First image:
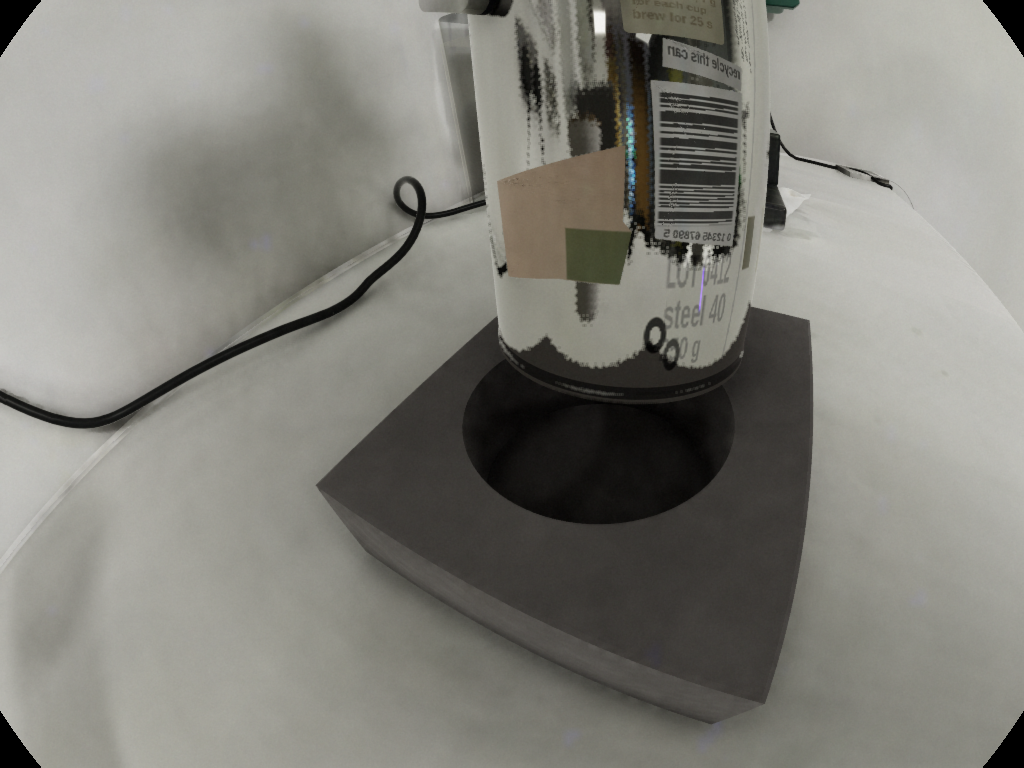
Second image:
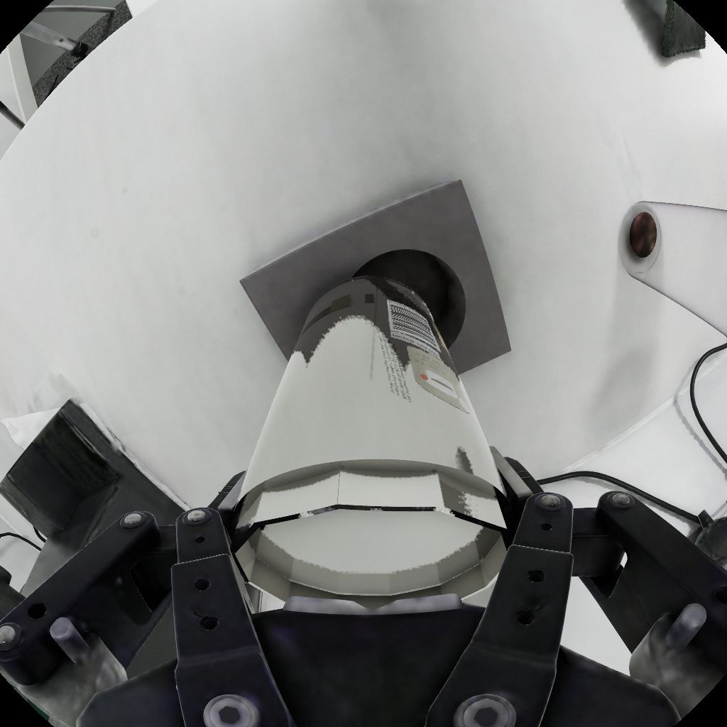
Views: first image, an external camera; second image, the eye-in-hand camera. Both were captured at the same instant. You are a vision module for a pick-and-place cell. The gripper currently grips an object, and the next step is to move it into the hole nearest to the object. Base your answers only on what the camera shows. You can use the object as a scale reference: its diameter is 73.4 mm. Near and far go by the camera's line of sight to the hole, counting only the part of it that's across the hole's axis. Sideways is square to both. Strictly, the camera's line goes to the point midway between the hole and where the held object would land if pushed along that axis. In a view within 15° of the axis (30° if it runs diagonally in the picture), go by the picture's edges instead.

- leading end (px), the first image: (621, 330)
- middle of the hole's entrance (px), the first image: (598, 405)
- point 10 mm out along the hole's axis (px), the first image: (597, 376)
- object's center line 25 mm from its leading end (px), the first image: (624, 249)
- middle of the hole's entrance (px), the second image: (405, 313)
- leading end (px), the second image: (369, 340)
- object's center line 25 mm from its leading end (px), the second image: (370, 362)
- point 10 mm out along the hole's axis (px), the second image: (408, 319)
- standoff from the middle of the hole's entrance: 8.9 mm
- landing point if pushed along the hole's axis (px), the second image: (368, 334)
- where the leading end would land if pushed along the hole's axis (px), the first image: (621, 354)
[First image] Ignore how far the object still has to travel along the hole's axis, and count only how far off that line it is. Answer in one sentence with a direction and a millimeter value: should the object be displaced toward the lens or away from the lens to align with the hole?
It should be displaced 23.5 mm toward the lens.
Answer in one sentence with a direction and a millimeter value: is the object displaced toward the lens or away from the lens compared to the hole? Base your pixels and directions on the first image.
It is displaced 23.5 mm away from the lens.
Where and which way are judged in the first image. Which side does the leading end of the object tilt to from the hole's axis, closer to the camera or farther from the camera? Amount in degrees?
5 deg closer
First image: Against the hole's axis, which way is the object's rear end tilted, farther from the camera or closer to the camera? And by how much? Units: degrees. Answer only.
5 deg farther
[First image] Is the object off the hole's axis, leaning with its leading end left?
yes
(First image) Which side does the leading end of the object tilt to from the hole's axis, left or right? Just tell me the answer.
left
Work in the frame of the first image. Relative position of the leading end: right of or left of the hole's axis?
right
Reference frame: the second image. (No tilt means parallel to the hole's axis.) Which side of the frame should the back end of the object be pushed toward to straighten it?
Right
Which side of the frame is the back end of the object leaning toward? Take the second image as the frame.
Left
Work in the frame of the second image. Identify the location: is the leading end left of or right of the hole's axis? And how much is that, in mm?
24.3 mm left
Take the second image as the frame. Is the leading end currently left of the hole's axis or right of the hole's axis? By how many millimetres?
24.3 mm left
